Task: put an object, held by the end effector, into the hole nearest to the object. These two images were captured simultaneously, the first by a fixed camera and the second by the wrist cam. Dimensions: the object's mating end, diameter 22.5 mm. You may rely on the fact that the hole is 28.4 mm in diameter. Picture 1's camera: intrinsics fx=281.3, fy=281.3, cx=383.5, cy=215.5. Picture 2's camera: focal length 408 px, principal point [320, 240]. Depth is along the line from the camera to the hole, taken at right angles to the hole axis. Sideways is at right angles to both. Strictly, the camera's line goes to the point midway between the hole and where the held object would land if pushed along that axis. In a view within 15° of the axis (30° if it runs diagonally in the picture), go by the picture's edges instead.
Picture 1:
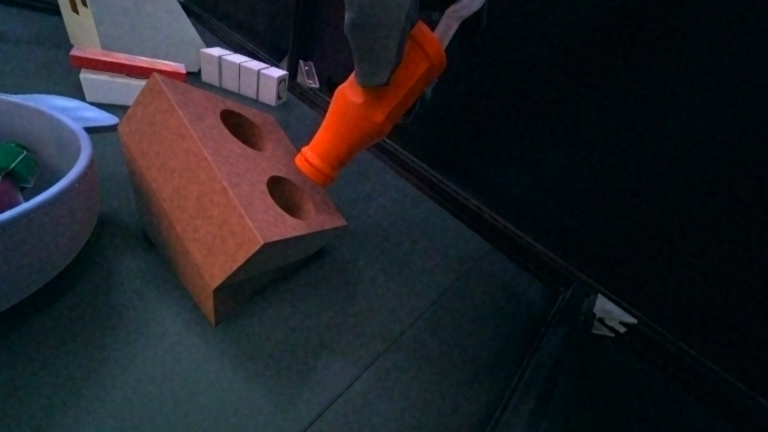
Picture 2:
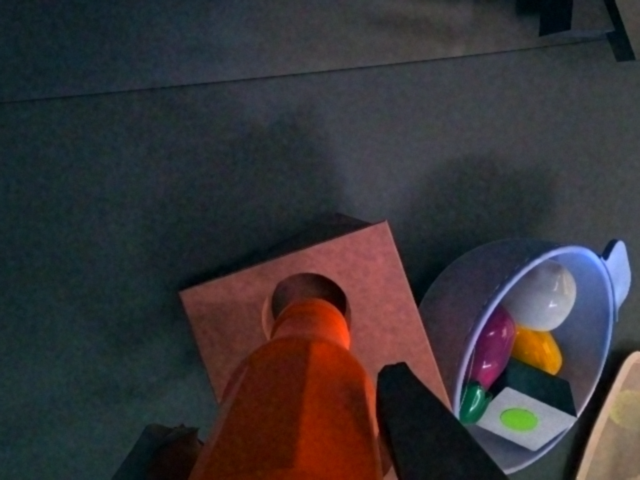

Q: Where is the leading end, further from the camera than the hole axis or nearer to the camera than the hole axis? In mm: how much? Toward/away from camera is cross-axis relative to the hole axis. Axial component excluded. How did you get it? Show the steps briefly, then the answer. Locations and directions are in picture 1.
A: Leading end at [311, 173], hole at [292, 197]
Gap along the axis ≈ 16.9 mm
Pushed straight in, it lands at [288, 195]
Its miss has a component of 0.8 px nearer to the camera
Scale that way ≈ 1.01 px/mm
Offset = 0.8 / 1.01 = 0.8 mm
So: nearer, 0.8 mm
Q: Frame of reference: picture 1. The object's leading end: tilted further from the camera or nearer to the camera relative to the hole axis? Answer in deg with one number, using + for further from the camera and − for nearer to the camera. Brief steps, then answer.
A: If it were straight, the object would be seen about 67° from end-on
It's seen about 76° from end-on
Its back end leans 76 - 67 = 9° further from the camera, so its leading end points nearer to the camera
So: -9
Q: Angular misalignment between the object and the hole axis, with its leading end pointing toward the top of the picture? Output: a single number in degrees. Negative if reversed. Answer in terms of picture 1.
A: -6
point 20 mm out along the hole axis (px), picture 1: [319, 171]
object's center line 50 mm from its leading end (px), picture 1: [383, 88]
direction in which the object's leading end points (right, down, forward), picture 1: [-0.67, 0.71, 0.19]
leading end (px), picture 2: [311, 331]
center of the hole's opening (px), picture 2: [306, 317]
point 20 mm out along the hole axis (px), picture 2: [304, 331]
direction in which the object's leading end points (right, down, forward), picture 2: [0.04, -0.18, 0.98]
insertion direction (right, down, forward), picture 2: [0.00, 0.00, 1.00]
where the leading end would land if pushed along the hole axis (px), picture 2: [312, 319]
